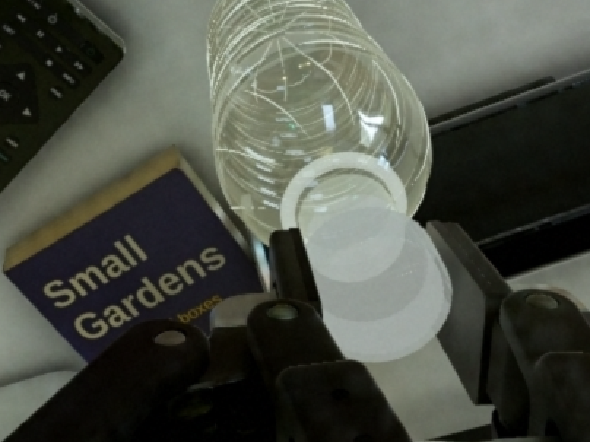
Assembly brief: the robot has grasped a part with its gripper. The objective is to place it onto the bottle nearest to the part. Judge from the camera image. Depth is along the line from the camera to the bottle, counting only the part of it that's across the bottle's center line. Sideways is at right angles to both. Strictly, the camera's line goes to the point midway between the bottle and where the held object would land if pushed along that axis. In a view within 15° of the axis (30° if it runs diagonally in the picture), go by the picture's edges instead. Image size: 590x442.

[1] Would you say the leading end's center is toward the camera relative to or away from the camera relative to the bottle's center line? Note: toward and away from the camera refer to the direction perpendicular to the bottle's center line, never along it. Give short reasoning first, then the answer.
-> Leading end at (366,269), bottle at (354,239)
Gap along the axis ≈ 20.8 mm
Pushed straight on, it lands at (348,222)
Its miss has a component of 18.5 px toward the camera
Scale that way ≈ 3.66 px/mm
Offset = 18.5 / 3.66 = 5.1 mm
So: toward
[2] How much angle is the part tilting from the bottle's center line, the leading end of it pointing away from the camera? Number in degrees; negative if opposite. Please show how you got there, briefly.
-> If it were straight, the part would be seen about 34° from end-on
It's seen about 31° from end-on
Its back end leans 34 - 31 = 3° toward the camera, so its leading end points away from the camera
So: 3
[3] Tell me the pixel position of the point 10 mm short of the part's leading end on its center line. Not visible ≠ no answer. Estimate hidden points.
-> (376,294)
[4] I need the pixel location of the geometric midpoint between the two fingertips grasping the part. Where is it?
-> (360,268)
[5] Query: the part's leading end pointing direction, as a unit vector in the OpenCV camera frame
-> [-0.02, -0.38, 0.93]
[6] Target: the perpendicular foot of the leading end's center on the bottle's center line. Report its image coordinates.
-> (373,288)
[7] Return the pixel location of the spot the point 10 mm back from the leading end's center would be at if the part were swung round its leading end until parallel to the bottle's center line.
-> (377,296)
